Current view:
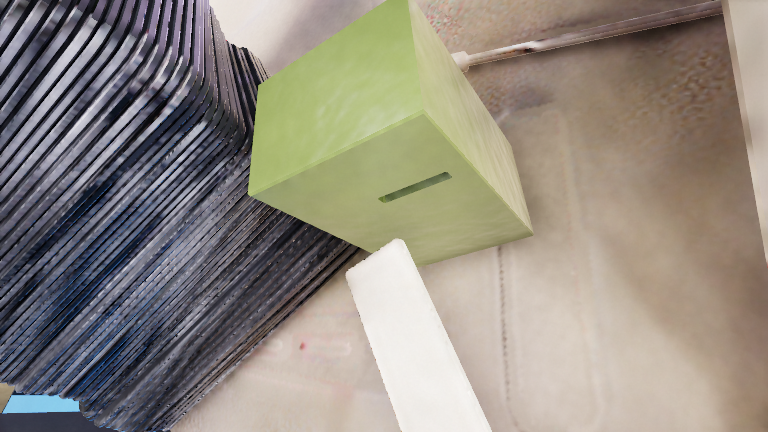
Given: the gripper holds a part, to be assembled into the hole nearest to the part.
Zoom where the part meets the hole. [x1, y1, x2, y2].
[200, 72, 560, 432]
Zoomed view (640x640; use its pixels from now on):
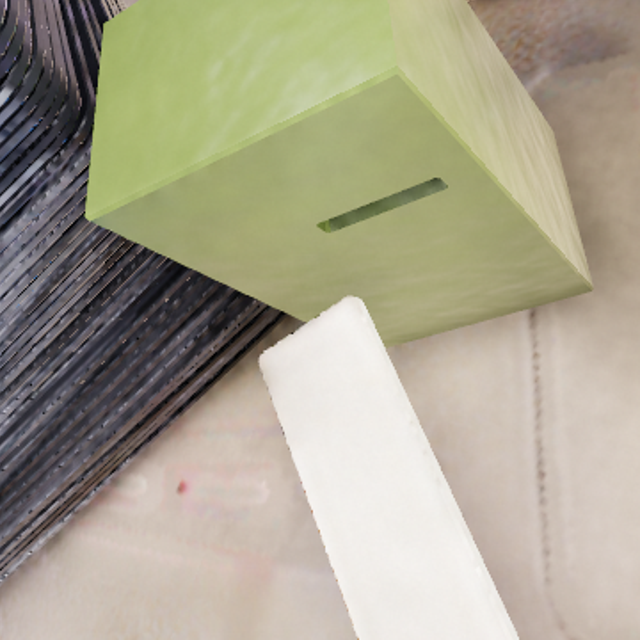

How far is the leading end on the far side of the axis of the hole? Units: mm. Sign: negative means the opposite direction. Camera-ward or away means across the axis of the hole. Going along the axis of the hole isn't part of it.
12.7

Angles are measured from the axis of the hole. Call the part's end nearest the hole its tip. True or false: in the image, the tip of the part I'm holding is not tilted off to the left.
False

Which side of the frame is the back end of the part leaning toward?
Right

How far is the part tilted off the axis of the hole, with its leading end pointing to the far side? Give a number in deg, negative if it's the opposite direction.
2.5

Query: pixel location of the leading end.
[306, 326]

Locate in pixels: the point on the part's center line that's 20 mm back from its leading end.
[361, 459]

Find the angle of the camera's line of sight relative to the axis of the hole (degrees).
59.8 deg

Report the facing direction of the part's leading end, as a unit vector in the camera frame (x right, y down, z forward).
[-0.36, -0.80, 0.47]

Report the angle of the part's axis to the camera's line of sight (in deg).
66.4 deg

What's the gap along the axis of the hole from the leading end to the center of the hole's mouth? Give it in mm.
10.9 mm

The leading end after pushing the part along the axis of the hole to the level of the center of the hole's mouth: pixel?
[302, 257]

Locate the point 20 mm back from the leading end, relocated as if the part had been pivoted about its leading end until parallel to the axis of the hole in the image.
[315, 472]
